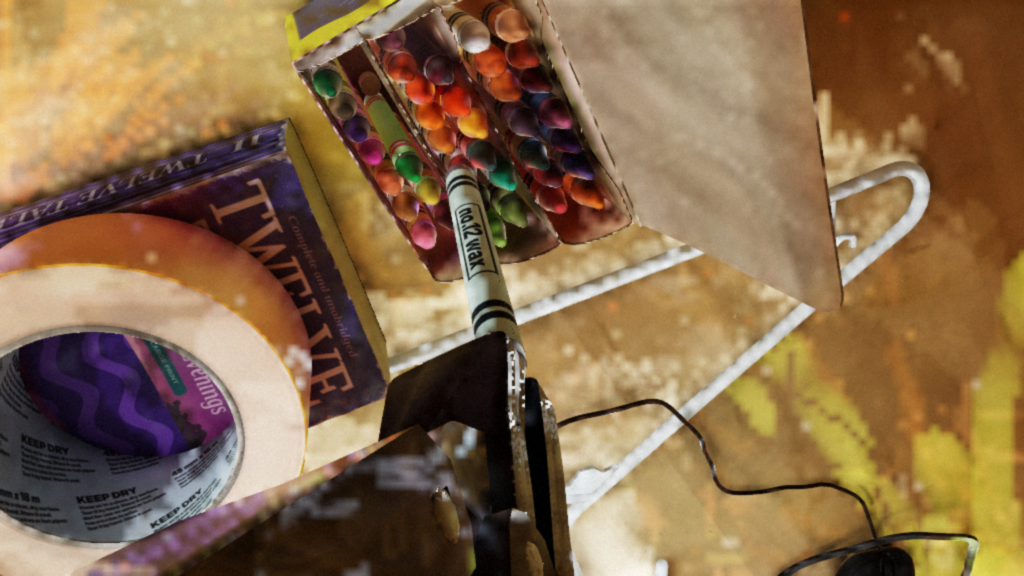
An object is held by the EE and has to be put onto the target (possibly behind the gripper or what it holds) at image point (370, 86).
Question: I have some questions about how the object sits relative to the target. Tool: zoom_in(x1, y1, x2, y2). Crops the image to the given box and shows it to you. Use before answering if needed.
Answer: zoom_in(300, 50, 540, 290)
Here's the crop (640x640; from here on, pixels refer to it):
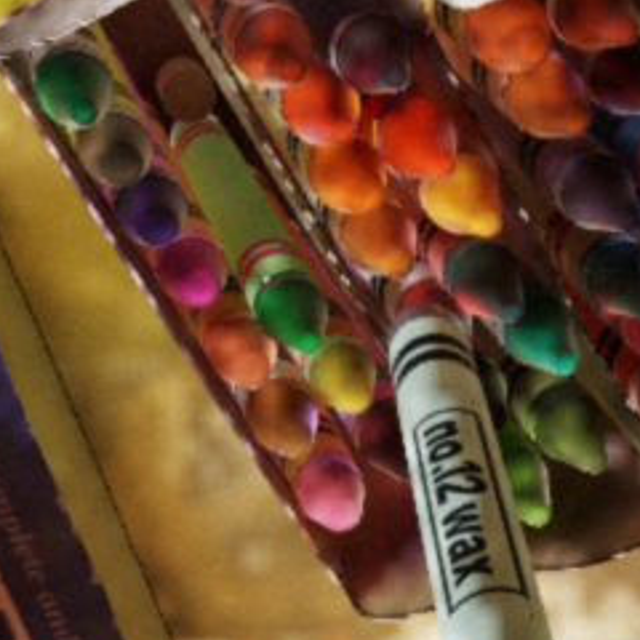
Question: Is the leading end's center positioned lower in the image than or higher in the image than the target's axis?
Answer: Lower
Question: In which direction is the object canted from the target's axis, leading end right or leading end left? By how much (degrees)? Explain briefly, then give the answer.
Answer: Leading end at (426, 338)
50 mm back along its center line: (486, 595)
If it were straight, that would be at (576, 553)
The difference has a component of 88.7 px left
At about 12.82 px/mm, that's 88.7 / 12.82 = 6.9 mm
Its back end leans asin(6.9 / 50) = 8° that way, so its leading end points right
So: 8° right
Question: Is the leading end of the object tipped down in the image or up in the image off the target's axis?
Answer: Up
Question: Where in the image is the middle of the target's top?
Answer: (189, 96)
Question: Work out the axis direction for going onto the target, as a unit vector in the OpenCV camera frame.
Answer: [-0.29, -0.45, 0.85]
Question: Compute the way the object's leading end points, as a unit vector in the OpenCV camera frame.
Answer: [-0.15, -0.51, 0.84]
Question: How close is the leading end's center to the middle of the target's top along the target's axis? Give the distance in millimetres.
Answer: Unclear from nearly end-on: about 93 to 123 mm. A side view would settle it.
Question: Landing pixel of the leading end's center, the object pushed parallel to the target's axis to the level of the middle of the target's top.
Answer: (266, 111)
